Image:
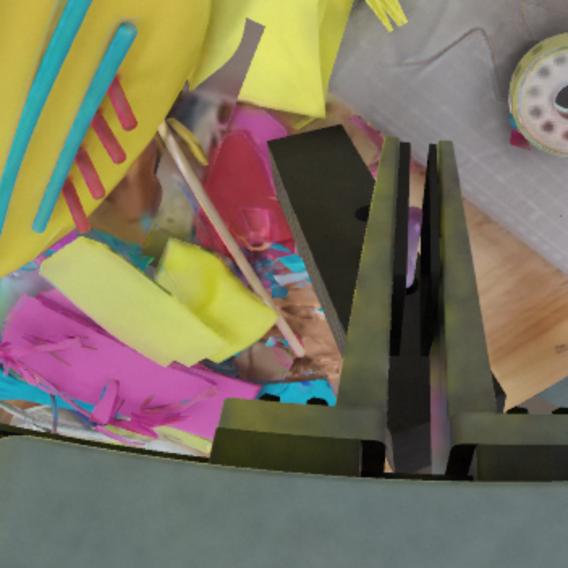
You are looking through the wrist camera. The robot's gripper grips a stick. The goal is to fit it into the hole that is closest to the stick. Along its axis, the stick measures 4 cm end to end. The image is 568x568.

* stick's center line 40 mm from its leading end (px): [412, 214]
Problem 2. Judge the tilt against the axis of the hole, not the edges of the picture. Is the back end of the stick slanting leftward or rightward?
It slants rightward.
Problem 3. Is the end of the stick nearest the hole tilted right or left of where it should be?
left
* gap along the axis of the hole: 3.4 mm
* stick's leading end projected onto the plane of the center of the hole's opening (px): [404, 288]
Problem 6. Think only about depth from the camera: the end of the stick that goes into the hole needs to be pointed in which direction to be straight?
Toward the camera
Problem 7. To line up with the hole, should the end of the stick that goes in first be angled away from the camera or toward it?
toward
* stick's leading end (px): [404, 281]
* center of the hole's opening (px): [406, 285]
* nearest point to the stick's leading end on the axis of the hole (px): [405, 278]
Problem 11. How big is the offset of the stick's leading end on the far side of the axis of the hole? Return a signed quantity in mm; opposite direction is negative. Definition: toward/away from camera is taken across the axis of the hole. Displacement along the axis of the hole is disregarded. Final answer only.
-1.5
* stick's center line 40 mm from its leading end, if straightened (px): [402, 184]
